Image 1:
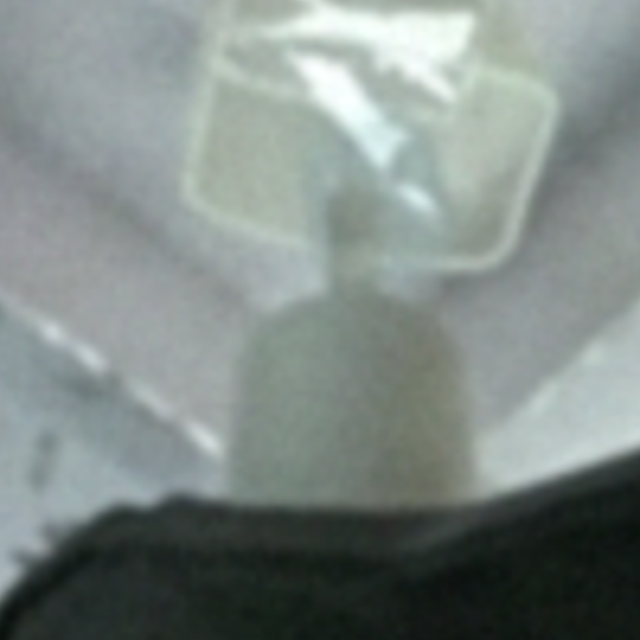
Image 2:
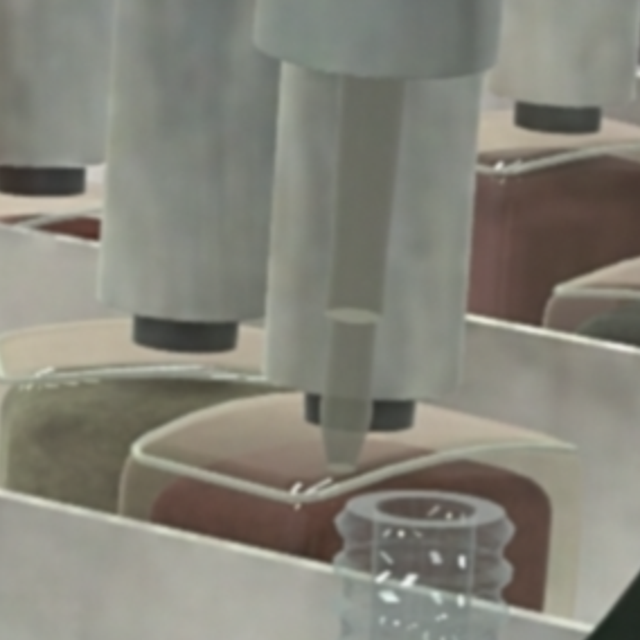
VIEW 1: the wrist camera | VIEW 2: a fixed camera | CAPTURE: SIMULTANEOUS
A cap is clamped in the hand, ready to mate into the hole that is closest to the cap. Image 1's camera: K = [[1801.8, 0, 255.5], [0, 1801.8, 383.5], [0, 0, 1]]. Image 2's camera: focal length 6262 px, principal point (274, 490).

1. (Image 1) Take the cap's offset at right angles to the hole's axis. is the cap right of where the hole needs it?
no

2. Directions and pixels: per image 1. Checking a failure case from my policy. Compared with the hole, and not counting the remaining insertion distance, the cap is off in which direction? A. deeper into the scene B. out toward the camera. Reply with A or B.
B

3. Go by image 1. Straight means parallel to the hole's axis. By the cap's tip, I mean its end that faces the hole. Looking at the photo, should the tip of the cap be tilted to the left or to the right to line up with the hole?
To the left.

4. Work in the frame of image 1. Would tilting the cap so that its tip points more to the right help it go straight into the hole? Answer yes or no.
no

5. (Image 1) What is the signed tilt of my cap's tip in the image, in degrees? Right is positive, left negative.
3°
